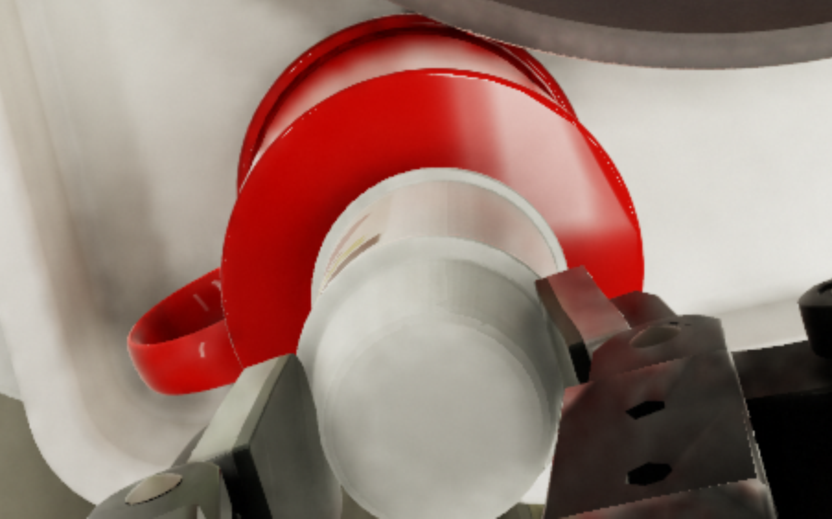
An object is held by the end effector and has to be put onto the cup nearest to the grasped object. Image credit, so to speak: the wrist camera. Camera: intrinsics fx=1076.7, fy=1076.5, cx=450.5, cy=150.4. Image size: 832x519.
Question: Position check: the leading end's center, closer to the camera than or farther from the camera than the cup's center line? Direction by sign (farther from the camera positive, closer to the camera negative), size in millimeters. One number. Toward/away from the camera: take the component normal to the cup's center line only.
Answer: -0.2

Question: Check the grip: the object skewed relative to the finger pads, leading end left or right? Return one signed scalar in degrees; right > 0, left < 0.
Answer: 1

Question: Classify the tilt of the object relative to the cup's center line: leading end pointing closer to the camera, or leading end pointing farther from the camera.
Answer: Farther

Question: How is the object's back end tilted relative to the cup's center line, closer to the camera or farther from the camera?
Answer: Closer

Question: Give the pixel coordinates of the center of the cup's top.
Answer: (436, 281)

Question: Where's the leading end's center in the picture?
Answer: (441, 294)

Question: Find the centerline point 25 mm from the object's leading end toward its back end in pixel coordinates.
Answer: (440, 329)

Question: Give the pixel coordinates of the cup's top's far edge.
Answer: (485, 473)

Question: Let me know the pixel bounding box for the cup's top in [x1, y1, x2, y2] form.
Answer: [218, 71, 644, 478]

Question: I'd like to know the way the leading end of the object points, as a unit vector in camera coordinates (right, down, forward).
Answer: [0.00, -0.09, 1.00]

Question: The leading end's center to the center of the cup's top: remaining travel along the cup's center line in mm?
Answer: 8.7 mm

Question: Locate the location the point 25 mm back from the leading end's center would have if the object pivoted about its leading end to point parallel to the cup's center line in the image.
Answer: (453, 343)

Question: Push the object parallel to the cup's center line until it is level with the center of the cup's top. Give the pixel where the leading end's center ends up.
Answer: (437, 280)
